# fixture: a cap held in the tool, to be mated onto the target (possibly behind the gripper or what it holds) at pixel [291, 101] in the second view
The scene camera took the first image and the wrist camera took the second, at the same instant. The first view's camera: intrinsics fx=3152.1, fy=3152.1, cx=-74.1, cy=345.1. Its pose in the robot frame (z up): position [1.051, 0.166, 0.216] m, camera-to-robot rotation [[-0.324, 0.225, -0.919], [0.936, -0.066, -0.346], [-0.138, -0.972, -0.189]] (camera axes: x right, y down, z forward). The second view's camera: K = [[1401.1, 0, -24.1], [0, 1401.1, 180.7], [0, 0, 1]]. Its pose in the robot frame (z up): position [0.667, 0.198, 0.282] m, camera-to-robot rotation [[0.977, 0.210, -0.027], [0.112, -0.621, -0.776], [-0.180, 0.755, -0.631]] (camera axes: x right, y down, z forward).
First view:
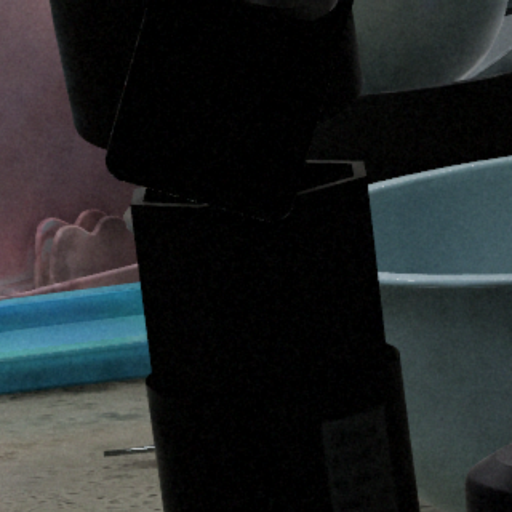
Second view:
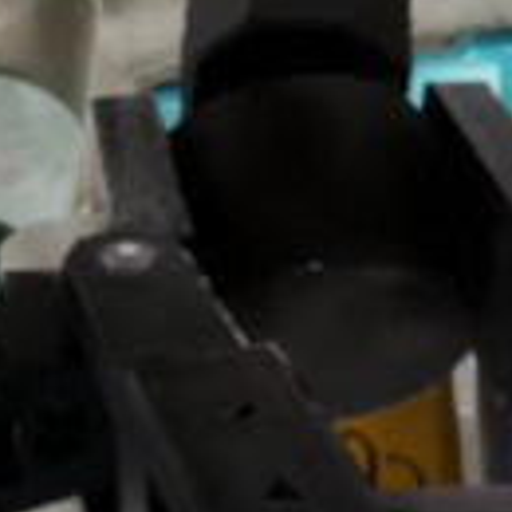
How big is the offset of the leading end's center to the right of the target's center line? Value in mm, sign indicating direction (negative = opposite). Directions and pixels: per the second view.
0
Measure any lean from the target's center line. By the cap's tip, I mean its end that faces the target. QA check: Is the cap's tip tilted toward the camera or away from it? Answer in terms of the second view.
The tip is tilted 1.8° toward the camera.
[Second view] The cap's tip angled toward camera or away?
toward
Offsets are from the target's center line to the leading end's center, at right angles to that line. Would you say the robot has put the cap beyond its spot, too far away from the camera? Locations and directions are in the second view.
Yes
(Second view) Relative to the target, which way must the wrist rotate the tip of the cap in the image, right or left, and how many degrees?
Right, 11.3 degrees
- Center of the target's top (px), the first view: (247, 182)
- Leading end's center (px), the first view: (218, 104)
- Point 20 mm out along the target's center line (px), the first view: (226, 11)
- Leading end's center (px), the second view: (285, 171)
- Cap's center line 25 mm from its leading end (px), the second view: (322, 349)
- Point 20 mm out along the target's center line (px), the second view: (284, 228)
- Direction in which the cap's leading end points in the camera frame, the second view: [-0.02, -0.77, 0.64]
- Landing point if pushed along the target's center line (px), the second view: (288, 113)
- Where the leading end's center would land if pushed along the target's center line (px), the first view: (228, 184)
